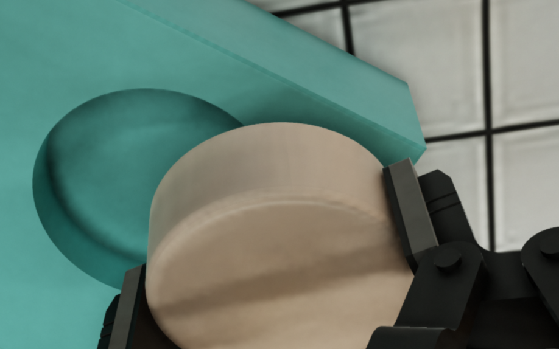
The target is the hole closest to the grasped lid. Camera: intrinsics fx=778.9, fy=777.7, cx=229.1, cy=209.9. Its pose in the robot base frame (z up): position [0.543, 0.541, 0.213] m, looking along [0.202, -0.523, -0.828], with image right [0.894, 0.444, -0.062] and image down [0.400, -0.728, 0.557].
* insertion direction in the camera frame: [0.06, -0.56, 0.83]
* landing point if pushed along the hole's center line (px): (273, 205)
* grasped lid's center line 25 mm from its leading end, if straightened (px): (271, 282)
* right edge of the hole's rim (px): (279, 219)
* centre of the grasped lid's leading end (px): (273, 221)
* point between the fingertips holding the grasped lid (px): (278, 244)
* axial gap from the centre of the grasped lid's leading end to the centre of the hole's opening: 7.6 mm
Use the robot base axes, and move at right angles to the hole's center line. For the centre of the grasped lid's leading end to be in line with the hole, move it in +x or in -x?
-x
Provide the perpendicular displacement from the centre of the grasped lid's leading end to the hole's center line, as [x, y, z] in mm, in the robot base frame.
[-28.1, -14.4, 0.0]
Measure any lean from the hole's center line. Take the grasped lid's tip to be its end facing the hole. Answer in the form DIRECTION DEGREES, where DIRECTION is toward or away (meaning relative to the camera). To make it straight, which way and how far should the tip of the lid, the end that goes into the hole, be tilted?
away 7.5
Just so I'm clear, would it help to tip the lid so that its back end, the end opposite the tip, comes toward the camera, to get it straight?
Yes
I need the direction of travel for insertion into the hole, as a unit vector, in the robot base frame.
[0.00, 0.00, -1.00]
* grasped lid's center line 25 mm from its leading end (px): (280, 293)
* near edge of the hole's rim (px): (166, 89)
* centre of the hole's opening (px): (156, 202)
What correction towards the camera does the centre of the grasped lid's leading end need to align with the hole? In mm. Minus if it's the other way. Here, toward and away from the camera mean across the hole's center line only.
-4.4
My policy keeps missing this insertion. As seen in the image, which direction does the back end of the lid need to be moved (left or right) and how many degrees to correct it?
Left, 6.2 degrees
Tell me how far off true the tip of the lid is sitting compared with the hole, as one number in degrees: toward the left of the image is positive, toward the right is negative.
6.2°
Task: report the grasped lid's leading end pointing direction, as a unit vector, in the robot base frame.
[-0.15, 0.09, -0.99]
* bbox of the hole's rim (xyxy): [32, 88, 281, 298]
